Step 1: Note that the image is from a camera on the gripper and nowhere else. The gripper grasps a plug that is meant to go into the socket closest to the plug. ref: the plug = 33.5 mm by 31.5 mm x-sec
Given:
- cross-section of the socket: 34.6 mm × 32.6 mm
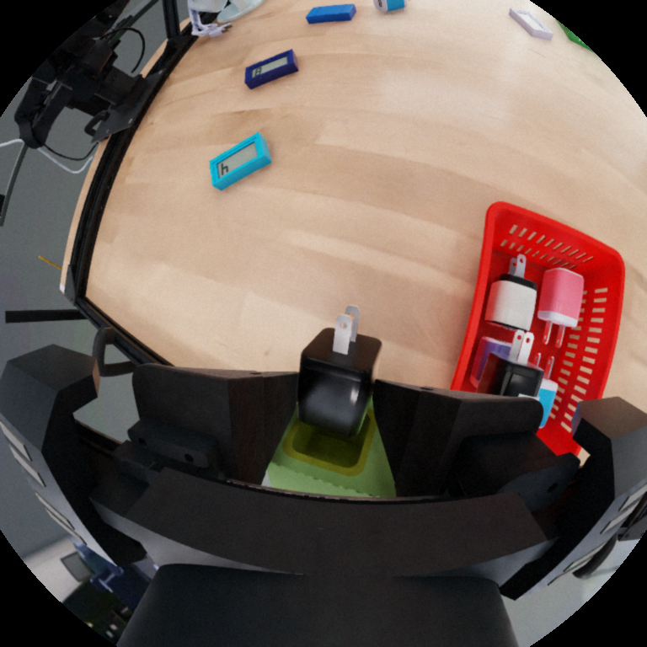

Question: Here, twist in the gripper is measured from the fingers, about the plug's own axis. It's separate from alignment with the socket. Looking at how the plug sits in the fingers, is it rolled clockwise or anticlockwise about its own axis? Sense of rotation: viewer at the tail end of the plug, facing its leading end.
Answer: clockwise
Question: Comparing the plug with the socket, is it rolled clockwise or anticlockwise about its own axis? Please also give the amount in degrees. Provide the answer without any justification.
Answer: 1° clockwise
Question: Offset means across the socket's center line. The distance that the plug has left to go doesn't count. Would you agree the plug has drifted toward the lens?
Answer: No
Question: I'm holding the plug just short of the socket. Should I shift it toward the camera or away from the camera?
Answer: I should shift it toward the camera.
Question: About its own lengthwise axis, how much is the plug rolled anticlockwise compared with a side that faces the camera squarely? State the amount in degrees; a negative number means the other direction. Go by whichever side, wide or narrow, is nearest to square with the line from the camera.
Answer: -13
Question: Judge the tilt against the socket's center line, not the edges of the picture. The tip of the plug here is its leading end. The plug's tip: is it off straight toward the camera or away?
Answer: Toward, by 9°.
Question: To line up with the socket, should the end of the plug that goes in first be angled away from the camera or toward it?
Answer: away
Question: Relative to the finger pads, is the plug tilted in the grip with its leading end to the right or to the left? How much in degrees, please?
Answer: 1° left
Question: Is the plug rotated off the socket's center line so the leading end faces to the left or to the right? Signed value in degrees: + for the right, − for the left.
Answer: -2
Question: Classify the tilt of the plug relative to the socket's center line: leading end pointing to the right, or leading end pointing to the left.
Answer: left
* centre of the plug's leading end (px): (335, 412)
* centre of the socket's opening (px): (332, 431)
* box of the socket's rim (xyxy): [287, 398, 372, 470]
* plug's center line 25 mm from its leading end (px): (341, 372)
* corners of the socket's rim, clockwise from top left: (314, 398), (372, 414), (355, 470), (287, 448)
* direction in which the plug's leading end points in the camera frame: [-0.08, 0.91, 0.40]
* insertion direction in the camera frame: [-0.04, 0.84, 0.54]
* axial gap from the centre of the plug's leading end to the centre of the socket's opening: 2.5 mm
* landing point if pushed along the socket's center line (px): (334, 415)
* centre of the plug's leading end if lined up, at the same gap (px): (333, 428)
